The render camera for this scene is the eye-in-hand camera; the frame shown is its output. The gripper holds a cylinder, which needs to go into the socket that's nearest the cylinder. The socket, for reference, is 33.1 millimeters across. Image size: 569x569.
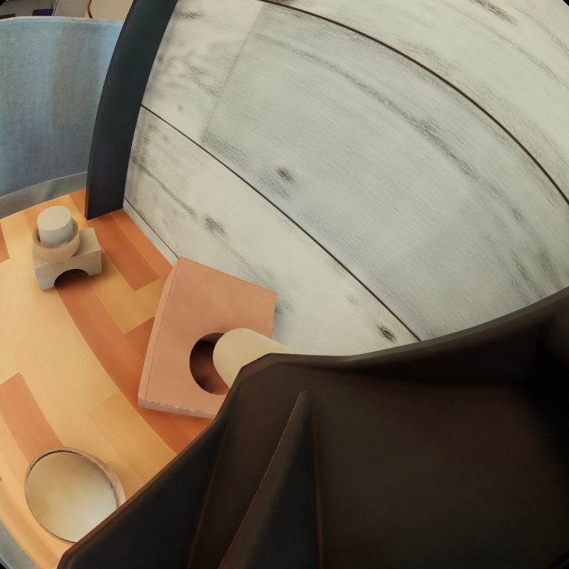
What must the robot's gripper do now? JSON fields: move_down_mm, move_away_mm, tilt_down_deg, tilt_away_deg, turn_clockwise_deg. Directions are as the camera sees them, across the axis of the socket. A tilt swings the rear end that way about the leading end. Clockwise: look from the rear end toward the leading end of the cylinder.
{"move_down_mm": 1.5, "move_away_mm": -8.1, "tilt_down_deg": -18, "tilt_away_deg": 12, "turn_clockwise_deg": 0}
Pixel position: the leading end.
[240, 355]
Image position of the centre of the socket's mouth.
[219, 363]
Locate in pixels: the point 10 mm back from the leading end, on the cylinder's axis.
[246, 361]
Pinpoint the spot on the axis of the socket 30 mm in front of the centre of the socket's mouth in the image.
[245, 357]
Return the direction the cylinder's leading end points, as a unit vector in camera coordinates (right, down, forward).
[-0.44, -0.01, 0.90]
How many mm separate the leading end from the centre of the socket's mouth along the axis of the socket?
10 mm
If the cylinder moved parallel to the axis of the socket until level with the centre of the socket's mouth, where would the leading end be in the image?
[232, 357]
